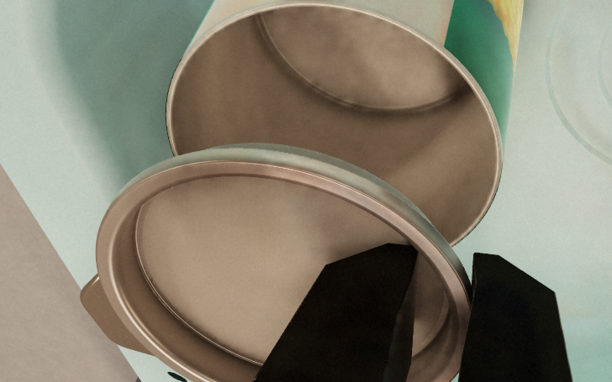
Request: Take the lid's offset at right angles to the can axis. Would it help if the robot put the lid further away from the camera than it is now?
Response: No

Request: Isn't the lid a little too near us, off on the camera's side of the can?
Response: No

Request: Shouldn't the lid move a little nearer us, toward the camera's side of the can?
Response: Yes
